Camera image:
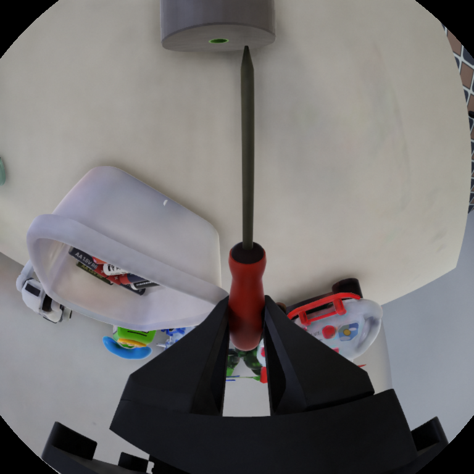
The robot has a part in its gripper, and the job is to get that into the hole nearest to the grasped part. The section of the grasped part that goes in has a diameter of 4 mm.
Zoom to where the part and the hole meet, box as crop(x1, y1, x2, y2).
crop(180, 0, 300, 120)
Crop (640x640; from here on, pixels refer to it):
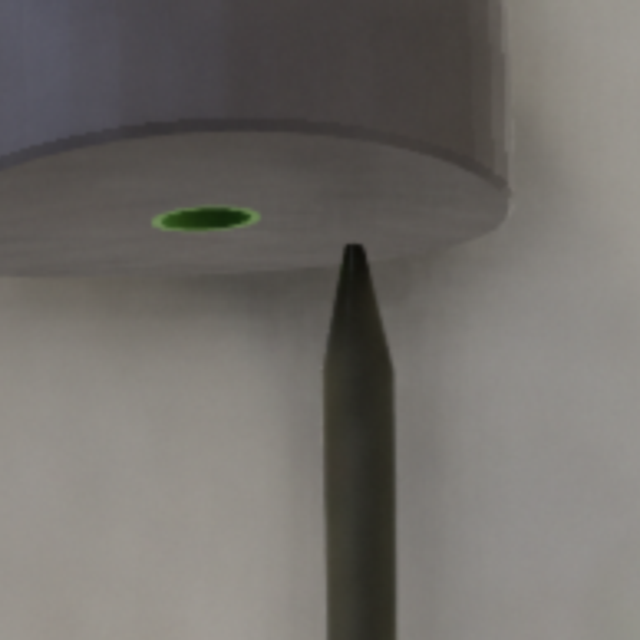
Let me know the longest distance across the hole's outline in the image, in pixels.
90
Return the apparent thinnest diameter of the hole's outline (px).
20
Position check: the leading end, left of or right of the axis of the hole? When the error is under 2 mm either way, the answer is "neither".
Right
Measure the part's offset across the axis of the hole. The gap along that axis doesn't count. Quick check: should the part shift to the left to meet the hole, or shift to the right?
It should shift to the left.
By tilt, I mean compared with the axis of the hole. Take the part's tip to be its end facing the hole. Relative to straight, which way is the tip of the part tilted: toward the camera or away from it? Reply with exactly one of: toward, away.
away
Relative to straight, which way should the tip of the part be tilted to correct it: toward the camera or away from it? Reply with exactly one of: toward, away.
toward
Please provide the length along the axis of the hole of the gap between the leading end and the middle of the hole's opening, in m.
0.0026
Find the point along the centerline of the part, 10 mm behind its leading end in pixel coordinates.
(357, 406)
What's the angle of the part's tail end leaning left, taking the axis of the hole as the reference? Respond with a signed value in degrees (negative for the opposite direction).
0
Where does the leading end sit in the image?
(354, 246)
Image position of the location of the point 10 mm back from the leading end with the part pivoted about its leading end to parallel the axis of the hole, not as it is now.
(357, 408)
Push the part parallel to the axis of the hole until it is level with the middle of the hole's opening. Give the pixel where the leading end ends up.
(353, 204)
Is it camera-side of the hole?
Yes.
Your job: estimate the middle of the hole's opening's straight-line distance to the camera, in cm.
7.0 cm
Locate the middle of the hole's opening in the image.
(205, 219)
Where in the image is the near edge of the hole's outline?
(202, 208)
